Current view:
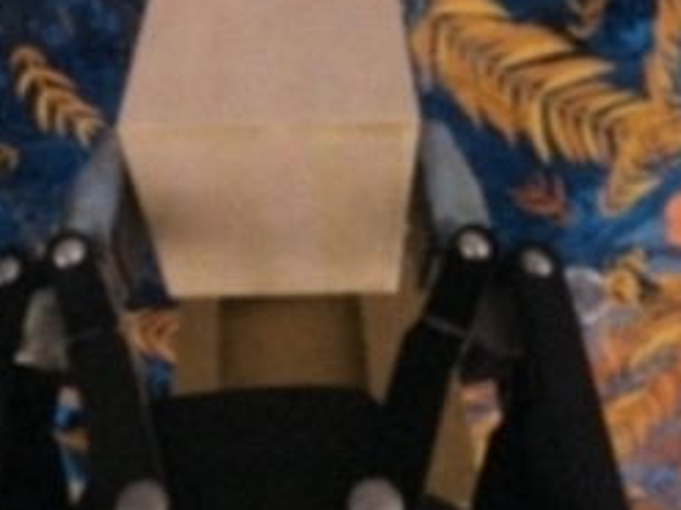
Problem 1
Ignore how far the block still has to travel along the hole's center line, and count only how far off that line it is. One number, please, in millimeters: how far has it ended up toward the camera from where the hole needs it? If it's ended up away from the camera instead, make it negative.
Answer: +6 mm

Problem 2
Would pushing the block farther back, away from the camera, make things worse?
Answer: No

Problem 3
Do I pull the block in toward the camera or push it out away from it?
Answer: Push it out away from the camera, 6 mm.
